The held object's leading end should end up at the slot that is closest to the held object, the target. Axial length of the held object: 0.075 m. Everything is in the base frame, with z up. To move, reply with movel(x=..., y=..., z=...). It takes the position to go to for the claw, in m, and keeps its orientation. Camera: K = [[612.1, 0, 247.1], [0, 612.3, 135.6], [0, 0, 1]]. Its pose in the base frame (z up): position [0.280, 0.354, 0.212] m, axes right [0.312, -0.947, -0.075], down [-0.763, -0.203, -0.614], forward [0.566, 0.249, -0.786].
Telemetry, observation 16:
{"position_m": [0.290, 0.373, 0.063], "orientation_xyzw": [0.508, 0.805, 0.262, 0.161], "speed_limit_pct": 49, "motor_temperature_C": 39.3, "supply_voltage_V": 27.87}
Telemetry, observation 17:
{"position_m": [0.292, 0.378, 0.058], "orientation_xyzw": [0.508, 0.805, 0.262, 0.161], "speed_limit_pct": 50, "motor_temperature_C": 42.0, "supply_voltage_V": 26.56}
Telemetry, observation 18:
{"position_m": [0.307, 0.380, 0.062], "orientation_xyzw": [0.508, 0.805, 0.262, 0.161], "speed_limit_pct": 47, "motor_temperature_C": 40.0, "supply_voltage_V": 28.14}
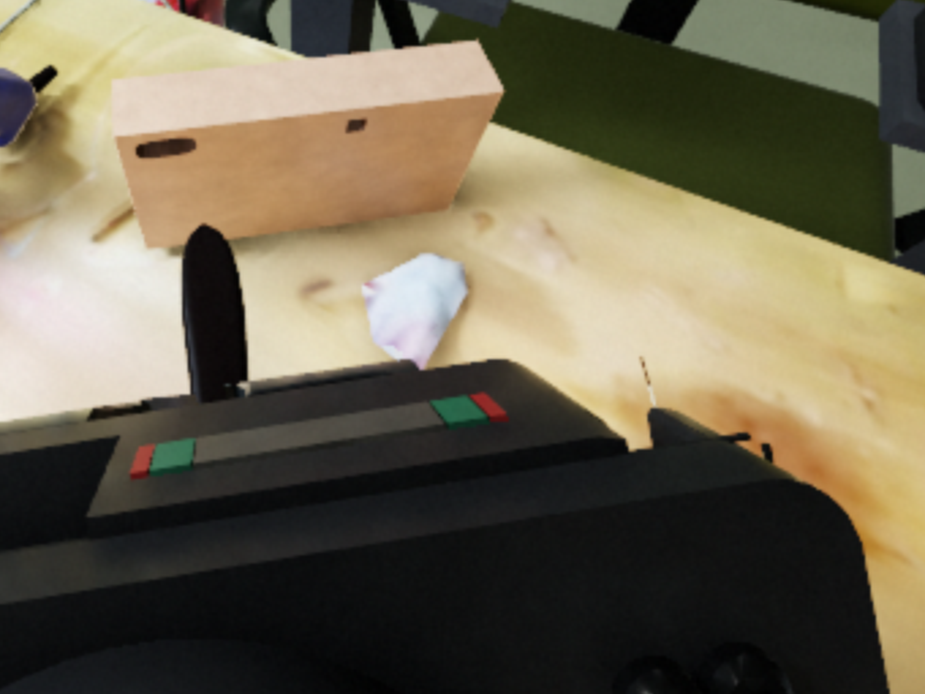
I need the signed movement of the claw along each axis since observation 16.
[0.017, 0.007, -0.001]
